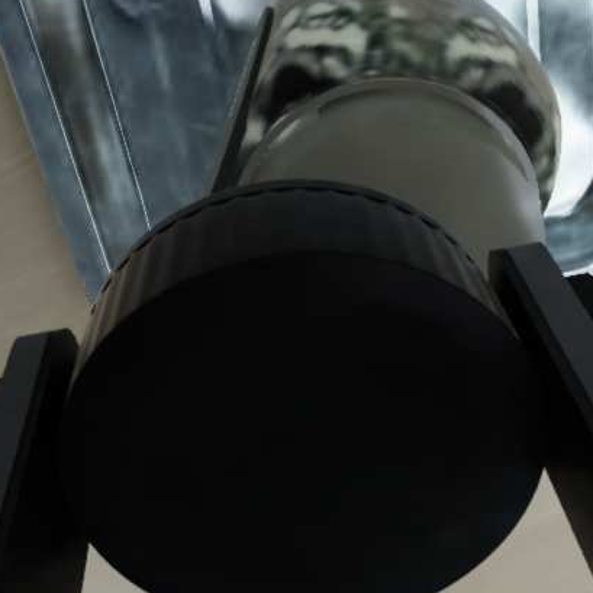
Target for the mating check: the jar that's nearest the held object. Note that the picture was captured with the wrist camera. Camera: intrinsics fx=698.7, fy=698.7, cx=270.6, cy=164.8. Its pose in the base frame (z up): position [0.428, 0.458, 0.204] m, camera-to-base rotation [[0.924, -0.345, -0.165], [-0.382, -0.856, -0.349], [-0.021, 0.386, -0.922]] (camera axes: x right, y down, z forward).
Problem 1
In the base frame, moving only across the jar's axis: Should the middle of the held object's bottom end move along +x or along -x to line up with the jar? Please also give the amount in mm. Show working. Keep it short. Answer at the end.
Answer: Move right ≈ 19.3 mm, along [0.97, -0.23, 0.00]
Move to the far side ≈ -0.2 mm, along [-0.23, -0.97, 0.00]
x: 19.3 × 0.97 + -0.2 × -0.23 = 18.8 mm
Final answer: +x, 18.8 mm

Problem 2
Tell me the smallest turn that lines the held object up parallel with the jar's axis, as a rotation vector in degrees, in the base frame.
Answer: [-1, -3, 0]

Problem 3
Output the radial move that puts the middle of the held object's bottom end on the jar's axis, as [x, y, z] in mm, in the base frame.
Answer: [18.8, -4.2, 0.0]

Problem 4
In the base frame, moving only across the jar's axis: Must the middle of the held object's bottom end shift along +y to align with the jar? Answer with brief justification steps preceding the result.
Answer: Move right ≈ 19.3 mm, along [0.97, -0.23, 0.00]
Move to the far side ≈ -0.2 mm, along [-0.23, -0.97, 0.00]
y: 19.3 × -0.23 + -0.2 × -0.97 = -4.2 mm
Final answer: no

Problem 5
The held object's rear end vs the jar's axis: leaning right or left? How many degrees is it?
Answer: right, 3°

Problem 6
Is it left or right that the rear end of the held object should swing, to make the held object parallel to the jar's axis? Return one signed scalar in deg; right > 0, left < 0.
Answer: -3
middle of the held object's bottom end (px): (293, 366)
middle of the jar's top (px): (395, 262)
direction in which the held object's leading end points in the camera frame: [-0.04, -0.38, 0.92]
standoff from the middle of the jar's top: 26.1 mm
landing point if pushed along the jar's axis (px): (292, 276)
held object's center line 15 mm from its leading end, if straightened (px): (294, 440)
